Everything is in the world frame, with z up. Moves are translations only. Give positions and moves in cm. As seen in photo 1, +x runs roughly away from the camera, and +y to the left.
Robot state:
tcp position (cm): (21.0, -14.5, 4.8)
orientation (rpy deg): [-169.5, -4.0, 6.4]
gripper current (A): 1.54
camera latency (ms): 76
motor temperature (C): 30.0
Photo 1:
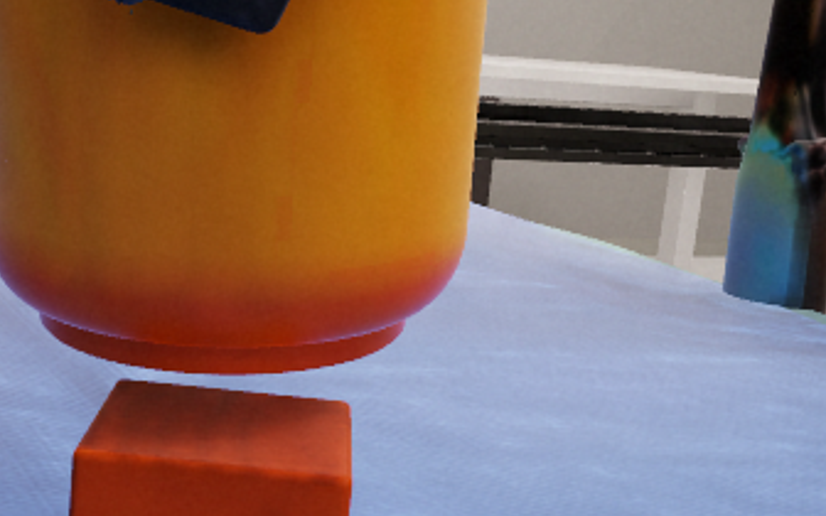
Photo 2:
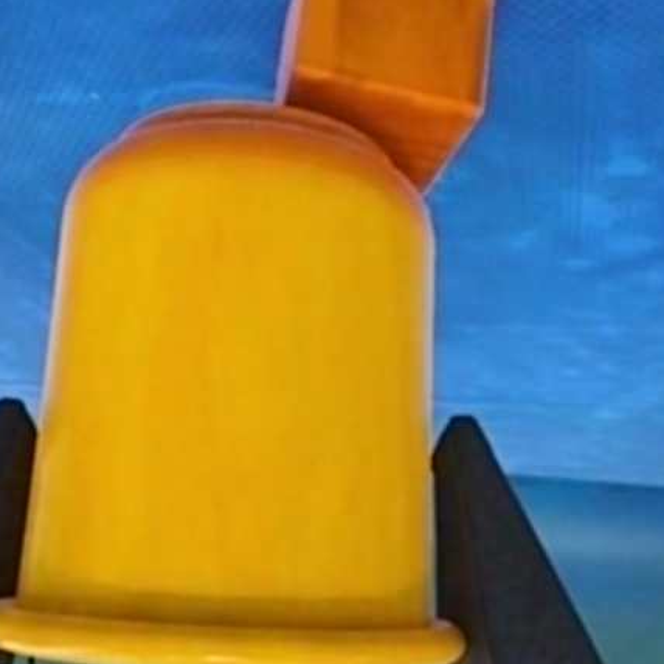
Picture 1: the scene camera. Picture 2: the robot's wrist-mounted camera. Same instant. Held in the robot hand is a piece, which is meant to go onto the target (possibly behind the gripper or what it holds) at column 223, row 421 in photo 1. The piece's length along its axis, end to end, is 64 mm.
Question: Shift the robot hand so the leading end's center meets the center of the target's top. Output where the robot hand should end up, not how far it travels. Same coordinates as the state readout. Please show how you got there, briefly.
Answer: Now at (21.0, -14.5, 4.8)
Move by (-1.4, -0.2, -0.7)
x: 21.0 - 1.4 = 19.6
y: -14.5 - 0.2 = -14.7
z: 4.8 - 0.7 = 4.1
Answer: (19.6, -14.7, 4.1)
